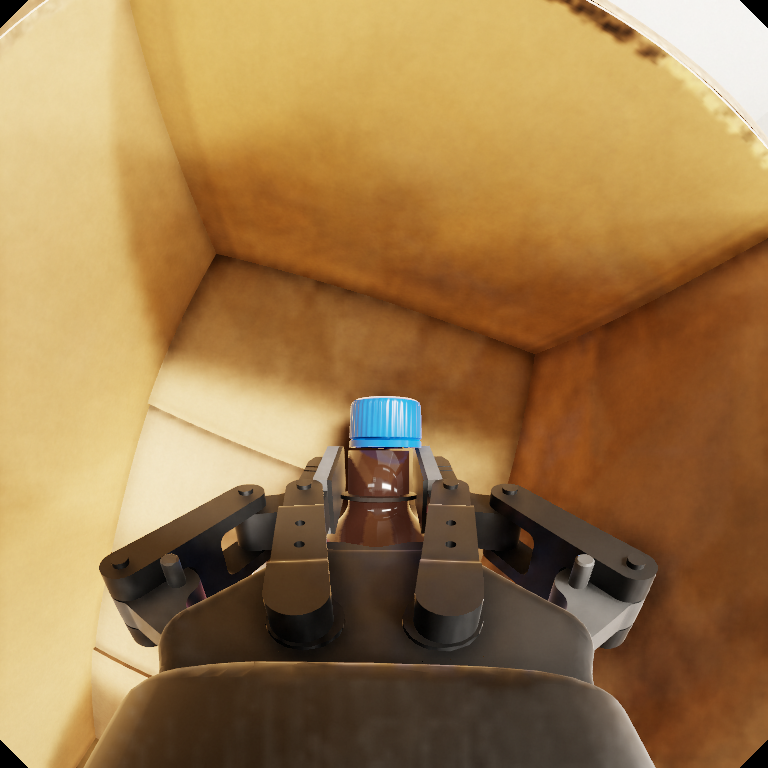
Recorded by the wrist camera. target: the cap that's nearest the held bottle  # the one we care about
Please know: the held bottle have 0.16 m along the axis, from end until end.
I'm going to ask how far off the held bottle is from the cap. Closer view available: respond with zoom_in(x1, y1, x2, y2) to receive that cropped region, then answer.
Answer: zoom_in(270, 410, 440, 580)
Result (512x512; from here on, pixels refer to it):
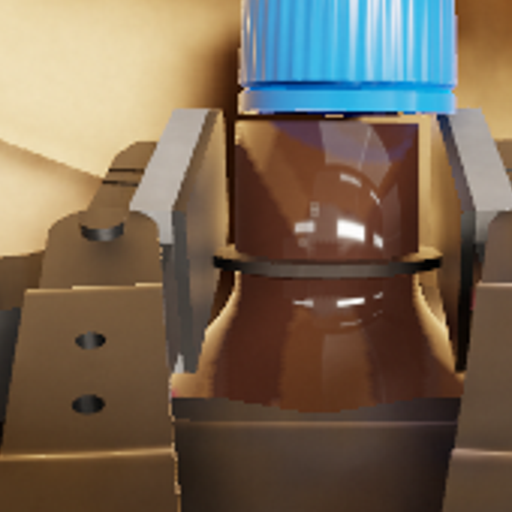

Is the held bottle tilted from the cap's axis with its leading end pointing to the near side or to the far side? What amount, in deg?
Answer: 0°

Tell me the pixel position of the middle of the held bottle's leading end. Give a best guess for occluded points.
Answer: (327, 123)

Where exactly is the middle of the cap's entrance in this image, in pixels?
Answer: (347, 113)

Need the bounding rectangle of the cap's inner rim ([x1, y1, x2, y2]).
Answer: [254, 110, 441, 116]

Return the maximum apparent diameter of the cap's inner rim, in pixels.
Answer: 187 px

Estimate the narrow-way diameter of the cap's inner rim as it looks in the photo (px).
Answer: 5 px

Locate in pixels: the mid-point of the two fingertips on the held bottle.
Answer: (327, 189)

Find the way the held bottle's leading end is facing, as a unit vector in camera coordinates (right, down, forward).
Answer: [0.00, -0.98, 0.20]

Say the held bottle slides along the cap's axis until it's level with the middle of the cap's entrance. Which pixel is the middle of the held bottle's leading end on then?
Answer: (327, 113)
